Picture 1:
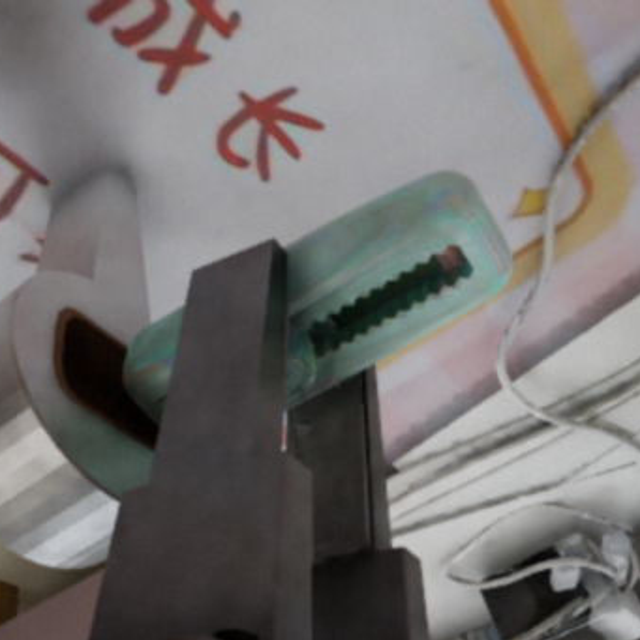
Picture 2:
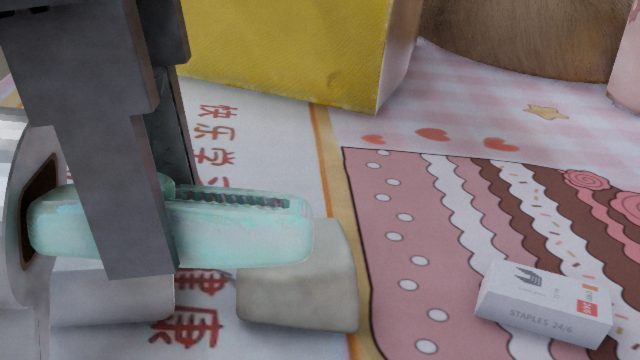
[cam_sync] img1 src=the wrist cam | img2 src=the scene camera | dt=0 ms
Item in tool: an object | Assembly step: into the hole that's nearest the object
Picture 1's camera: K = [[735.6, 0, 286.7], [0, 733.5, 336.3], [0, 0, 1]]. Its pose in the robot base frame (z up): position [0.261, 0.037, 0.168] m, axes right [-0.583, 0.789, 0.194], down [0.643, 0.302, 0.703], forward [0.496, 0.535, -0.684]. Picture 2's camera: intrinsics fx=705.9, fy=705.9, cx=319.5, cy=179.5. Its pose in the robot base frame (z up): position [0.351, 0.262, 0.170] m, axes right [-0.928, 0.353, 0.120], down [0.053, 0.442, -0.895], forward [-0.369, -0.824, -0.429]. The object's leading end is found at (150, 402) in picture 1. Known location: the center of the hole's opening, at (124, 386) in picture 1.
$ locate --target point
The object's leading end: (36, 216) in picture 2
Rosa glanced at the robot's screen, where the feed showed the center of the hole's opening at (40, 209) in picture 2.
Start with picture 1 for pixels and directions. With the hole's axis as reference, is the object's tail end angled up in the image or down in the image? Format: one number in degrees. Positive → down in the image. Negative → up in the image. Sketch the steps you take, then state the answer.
Leading end at (150, 402)
50 mm back along its center line: (384, 276)
If it were straight, that would be at (373, 255)
The difference has a component of 22.9 px down in the image
At about 5.99 px/mm, that's 22.9 / 5.99 = 3.8 mm
Its tail end leans asin(3.8 / 50) = 4° that way, so its leading end points up in the image
Final answer: 4
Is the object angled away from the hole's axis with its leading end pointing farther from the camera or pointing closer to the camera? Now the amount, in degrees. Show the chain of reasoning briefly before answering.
If it were straight, the object would be seen about 61° from end-on
It's seen about 60° from end-on
Its tail end leans 61 - 60 = 1° closer to the camera, so its leading end points farther from the camera
Final answer: farther, 1°
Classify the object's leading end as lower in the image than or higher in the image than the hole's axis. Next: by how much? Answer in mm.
lower, 5.2 mm
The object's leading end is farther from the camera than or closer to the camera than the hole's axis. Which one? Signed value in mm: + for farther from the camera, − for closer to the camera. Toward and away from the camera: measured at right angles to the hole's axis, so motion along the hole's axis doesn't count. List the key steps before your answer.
Picture 1: leading end at (150, 402), hole at (124, 386)
Picture 2: leading end at (36, 216), hole at (40, 209)
Let g be the gap along the axis, d the offset away from picture 1's camera, and s the offset downward in picture 1
s ≈ 5.2 mm
In picture 1 it looks 2.3 mm out along the axis: 0.86 g + 0.5 d - 0.01 s = 2.3
In picture 2 it looks 2.0 mm across the axis (down is positive): 0.98 d - 0.2 s = 2.0
Solving: g = 0.9 mm, d = 3.1 mm
Final answer: 3.1
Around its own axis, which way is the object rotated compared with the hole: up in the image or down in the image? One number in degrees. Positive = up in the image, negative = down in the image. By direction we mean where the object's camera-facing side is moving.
8
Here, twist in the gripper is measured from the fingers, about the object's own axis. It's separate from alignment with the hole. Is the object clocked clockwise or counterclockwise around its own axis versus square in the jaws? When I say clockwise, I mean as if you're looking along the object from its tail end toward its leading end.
clockwise
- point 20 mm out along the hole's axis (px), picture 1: (207, 330)
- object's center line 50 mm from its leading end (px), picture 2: (235, 226)
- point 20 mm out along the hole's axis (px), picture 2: (118, 215)
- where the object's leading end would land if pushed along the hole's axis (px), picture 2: (32, 216)
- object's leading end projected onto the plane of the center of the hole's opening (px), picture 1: (147, 404)
